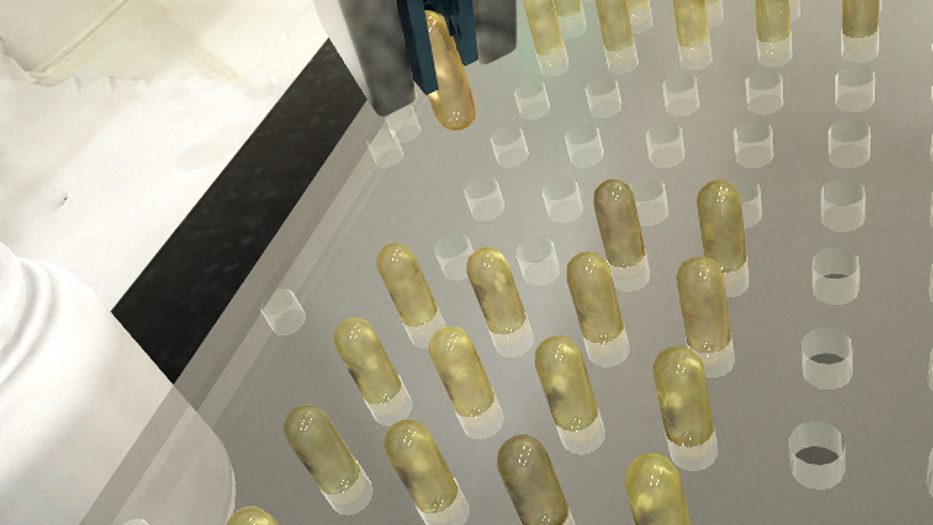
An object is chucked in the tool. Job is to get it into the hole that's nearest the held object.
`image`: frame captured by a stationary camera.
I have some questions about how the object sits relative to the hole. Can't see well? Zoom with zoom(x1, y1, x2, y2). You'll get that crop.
zoom(330, 0, 680, 350)
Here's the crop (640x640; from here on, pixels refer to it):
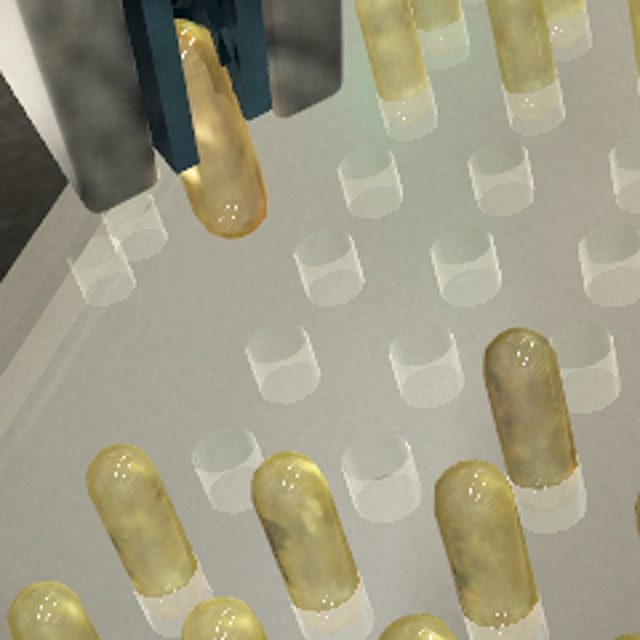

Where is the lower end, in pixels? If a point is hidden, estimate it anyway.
(241,230)

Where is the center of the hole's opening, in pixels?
(375,456)

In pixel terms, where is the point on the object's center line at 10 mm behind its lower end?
(206,131)

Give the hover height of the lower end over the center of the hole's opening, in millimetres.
26.3

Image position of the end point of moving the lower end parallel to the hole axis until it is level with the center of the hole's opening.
(321,462)

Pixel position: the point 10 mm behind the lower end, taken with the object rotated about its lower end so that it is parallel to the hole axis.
(204,125)

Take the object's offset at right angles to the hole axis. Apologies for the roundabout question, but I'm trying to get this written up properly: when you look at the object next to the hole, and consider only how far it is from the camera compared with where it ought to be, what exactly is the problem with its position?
It's too far from the camera

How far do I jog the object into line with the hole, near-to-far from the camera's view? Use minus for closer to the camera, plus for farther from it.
-1.6 mm

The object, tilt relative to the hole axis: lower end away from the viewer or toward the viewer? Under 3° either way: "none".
away

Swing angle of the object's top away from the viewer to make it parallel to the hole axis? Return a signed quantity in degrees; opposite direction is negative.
5.2

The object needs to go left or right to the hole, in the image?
Right

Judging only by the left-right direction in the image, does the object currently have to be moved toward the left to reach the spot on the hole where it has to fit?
No
